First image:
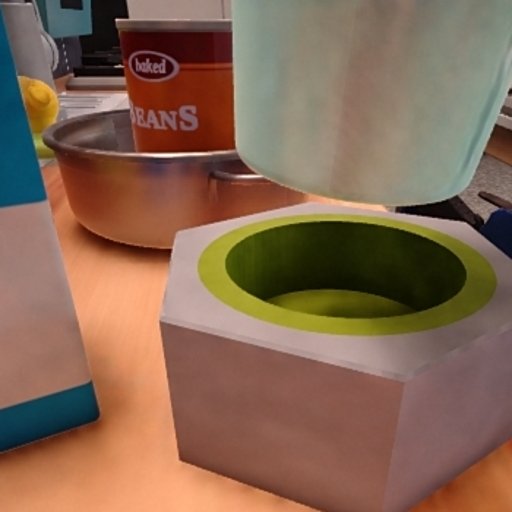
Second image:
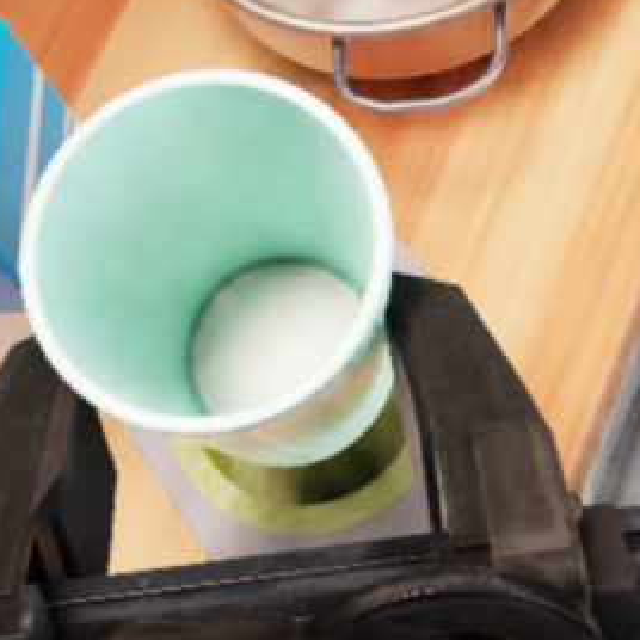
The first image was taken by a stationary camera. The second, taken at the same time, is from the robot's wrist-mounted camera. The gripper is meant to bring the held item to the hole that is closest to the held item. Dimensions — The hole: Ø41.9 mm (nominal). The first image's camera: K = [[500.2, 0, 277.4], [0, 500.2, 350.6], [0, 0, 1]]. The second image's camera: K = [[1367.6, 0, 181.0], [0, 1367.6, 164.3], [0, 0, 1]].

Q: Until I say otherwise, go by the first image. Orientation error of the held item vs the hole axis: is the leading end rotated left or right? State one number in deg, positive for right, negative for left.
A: -6

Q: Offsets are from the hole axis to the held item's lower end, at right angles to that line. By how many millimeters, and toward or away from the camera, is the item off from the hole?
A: 0.8 mm away from the camera.

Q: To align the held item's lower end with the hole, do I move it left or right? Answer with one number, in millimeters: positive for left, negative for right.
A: -0.1

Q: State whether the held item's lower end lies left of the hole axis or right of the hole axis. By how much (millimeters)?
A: 0.1 mm left

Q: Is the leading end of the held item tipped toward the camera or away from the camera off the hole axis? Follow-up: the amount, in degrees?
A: 3 deg away
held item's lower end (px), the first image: [350, 166]
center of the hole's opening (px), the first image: [343, 260]
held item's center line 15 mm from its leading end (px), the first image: [369, 60]
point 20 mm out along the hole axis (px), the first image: [353, 139]
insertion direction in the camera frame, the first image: [0.00, 0.83, 0.55]
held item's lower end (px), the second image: [285, 356]
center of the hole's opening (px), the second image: [302, 387]
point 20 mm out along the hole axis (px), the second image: [277, 352]
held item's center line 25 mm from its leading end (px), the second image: [259, 321]
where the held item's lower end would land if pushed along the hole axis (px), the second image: [304, 383]
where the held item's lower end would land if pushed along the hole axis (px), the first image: [342, 258]

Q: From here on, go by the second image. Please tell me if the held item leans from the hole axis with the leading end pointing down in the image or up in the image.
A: up

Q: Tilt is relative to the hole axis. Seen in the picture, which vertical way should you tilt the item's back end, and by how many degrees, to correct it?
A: Up, 6°
